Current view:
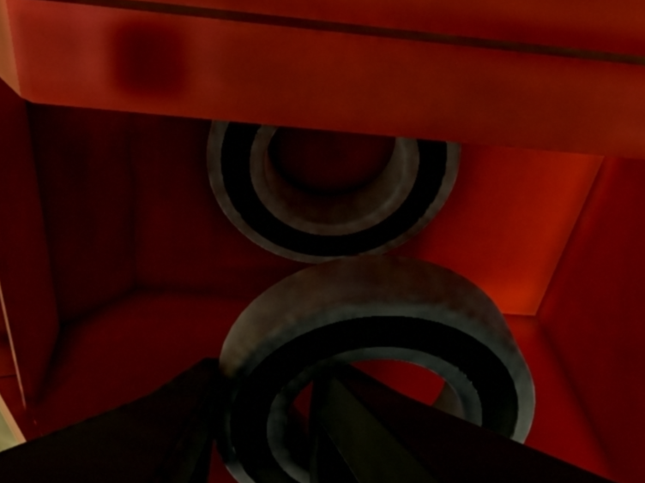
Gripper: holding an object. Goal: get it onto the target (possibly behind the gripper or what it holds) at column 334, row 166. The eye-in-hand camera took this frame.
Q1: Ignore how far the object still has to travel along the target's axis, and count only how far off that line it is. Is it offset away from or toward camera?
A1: Away
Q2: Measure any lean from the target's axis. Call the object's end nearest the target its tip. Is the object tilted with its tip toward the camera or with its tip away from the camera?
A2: It's tilted 5° with its tip away from the camera.
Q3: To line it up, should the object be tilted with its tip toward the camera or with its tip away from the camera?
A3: Tilt it 5° with its tip toward the camera.
